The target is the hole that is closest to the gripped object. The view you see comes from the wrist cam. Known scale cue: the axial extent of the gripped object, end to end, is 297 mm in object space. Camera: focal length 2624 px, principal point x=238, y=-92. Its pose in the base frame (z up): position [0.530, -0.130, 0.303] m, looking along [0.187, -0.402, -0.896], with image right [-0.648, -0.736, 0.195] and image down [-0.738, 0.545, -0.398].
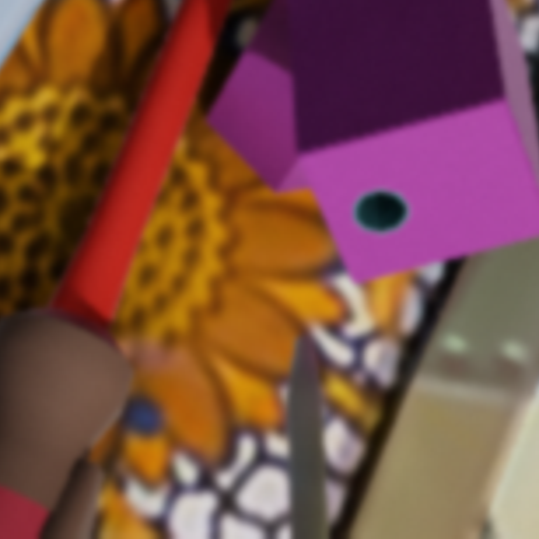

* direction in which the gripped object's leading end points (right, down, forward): [0.00, -0.42, 0.91]
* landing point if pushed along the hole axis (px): x=296, y=215
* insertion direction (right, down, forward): [-0.02, -0.57, 0.82]
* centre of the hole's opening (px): x=380, y=211
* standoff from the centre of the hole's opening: 19.9 mm
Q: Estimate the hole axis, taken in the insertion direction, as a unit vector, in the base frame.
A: [0.59, -0.63, -0.51]
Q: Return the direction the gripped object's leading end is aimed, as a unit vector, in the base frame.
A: [0.48, -0.60, -0.64]
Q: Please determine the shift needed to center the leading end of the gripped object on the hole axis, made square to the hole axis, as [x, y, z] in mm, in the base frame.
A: [-6.0, -7.4, 2.2]
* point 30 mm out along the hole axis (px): x=398, y=399
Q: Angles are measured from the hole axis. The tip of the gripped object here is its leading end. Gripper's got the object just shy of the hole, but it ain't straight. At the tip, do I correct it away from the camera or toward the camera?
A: Toward
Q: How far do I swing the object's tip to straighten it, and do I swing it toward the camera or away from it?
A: 10°, toward the camera
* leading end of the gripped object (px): x=303, y=337
